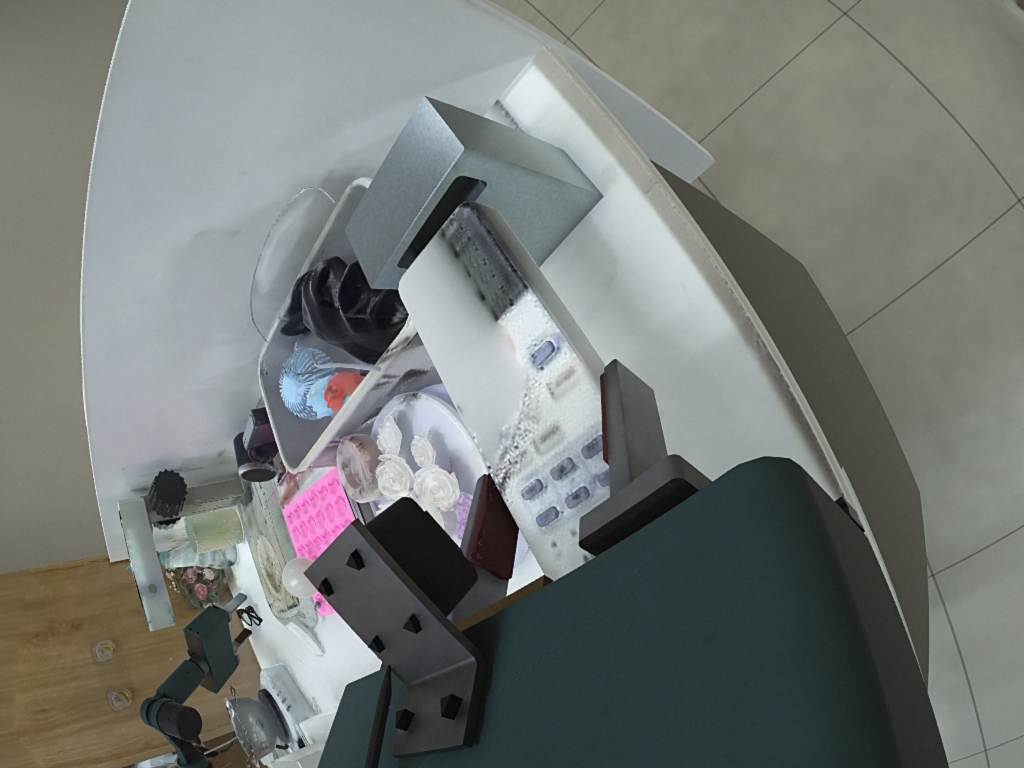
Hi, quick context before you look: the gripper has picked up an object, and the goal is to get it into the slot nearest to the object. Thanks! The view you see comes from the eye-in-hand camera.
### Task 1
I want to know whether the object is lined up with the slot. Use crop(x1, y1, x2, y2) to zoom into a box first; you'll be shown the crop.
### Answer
crop(230, 20, 690, 480)
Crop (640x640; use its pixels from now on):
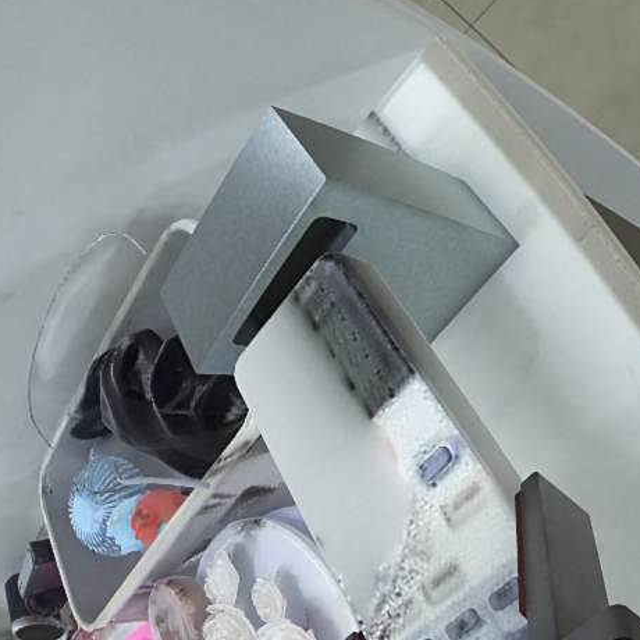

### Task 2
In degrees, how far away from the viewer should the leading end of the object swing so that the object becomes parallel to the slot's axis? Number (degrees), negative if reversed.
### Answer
0

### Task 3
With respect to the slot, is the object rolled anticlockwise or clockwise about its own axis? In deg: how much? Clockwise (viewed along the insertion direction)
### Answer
Clockwise, 5°

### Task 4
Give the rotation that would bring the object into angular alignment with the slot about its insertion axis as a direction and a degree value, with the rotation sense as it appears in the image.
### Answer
anticlockwise 5 deg

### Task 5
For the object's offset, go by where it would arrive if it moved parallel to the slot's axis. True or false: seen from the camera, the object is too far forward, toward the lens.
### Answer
True

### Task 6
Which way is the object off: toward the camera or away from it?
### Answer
Toward the camera, 8.9 mm.

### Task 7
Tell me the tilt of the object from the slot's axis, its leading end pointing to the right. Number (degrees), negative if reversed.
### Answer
0

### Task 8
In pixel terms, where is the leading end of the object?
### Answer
(293, 311)

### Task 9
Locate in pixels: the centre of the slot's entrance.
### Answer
(292, 286)

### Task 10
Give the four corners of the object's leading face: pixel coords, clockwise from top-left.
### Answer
(322, 246), (359, 259), (268, 368), (230, 363)

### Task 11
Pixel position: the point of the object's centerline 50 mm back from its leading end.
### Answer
(370, 441)

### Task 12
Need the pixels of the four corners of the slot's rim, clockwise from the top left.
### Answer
(317, 214), (361, 225), (272, 347), (229, 344)

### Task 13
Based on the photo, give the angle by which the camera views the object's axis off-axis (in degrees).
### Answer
53°

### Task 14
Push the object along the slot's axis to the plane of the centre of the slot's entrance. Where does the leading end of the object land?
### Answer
(273, 277)
